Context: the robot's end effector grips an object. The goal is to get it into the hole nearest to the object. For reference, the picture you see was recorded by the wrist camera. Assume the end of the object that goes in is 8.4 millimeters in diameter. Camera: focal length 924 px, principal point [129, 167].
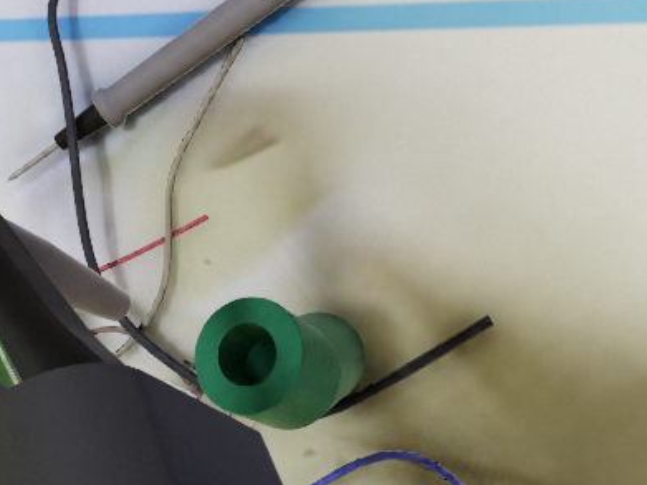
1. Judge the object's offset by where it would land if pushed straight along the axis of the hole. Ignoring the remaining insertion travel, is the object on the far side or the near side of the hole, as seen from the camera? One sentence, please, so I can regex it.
It is on the far side.

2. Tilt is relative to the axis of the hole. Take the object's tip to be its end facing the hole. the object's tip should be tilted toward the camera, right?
no
